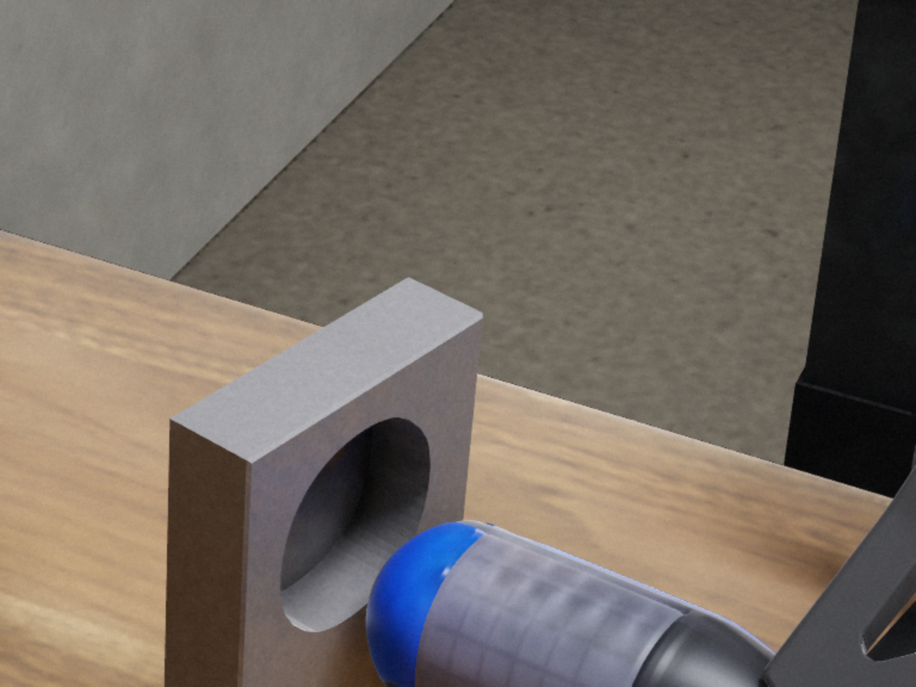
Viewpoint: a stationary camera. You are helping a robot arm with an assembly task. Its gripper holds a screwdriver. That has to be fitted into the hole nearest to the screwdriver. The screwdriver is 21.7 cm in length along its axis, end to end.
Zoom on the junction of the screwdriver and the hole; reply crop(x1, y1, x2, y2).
crop(160, 247, 600, 687)
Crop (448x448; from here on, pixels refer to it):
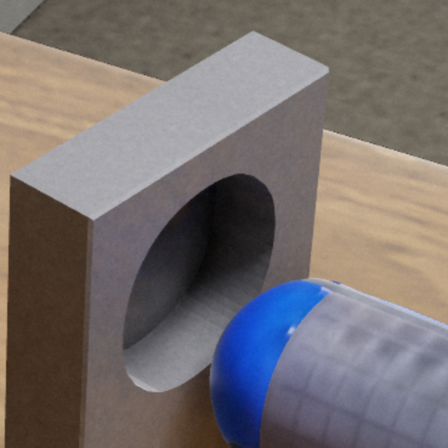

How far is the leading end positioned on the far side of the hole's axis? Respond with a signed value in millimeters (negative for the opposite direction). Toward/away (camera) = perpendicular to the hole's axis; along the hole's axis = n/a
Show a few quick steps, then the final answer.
Leading end at [230, 348], hole at [201, 283]
Gap along the axis ≈ 2.1 mm
Pushed straight in, it lands at [220, 342]
Its miss has a component of 45.6 px away from the camera
Scale that way ≈ 2.97 px/mm
Offset = 45.6 / 2.97 = 15.4 mm
Answer: +15.4

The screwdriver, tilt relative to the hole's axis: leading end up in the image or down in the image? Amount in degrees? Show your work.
Leading end at [230, 348]
30 mm back along its center line: [388, 414]
If it were straight, that would be at [377, 430]
The difference has a component of 18.5 px up in the image
At about 6.35 px/mm, that's 18.5 / 6.35 = 2.9 mm
Its rear end leans asin(2.9 / 30) = 6° that way, so its leading end points down in the image
Answer: Down, 6 degrees

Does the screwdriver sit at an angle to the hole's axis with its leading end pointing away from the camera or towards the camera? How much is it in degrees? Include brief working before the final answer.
If it were straight, the screwdriver would be seen about 62° from end-on
It's seen about 64° from end-on
Its rear end leans 64 - 62 = 2° away from the camera, so its leading end points towards the camera
Answer: Towards, 2 degrees

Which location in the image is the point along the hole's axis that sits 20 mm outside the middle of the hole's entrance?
[299, 337]

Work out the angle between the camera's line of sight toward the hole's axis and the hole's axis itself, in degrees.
61 degrees

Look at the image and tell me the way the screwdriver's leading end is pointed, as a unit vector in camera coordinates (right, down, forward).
[-0.84, -0.31, 0.44]
